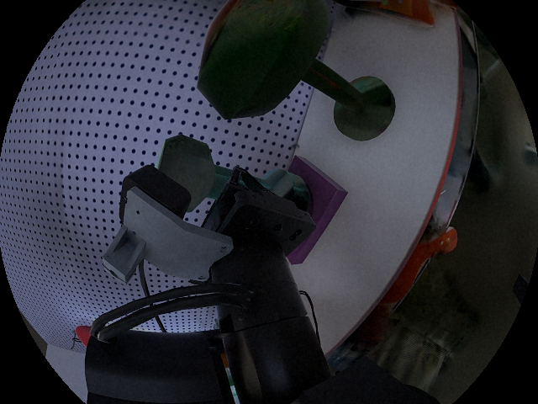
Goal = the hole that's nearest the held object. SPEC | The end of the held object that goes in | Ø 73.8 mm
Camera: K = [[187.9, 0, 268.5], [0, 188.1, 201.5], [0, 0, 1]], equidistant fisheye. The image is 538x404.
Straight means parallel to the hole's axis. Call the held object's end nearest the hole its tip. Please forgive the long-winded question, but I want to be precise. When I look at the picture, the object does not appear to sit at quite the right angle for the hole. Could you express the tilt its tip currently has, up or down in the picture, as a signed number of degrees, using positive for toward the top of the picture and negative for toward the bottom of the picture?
-5°
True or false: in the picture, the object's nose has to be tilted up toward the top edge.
True
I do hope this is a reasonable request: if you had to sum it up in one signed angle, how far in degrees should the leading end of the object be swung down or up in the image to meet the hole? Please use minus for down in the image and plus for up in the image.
+5°
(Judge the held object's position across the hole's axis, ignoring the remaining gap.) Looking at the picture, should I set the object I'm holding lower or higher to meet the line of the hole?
lower
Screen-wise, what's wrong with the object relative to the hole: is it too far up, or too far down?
It's too far up on the screen.
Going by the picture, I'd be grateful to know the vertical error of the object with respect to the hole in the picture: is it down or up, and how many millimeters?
Up, 6.4 mm
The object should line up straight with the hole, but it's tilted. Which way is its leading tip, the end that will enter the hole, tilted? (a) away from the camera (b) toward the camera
a
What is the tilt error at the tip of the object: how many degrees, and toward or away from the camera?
9° away from the camera
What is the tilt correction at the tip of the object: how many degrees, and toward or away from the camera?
9° toward the camera
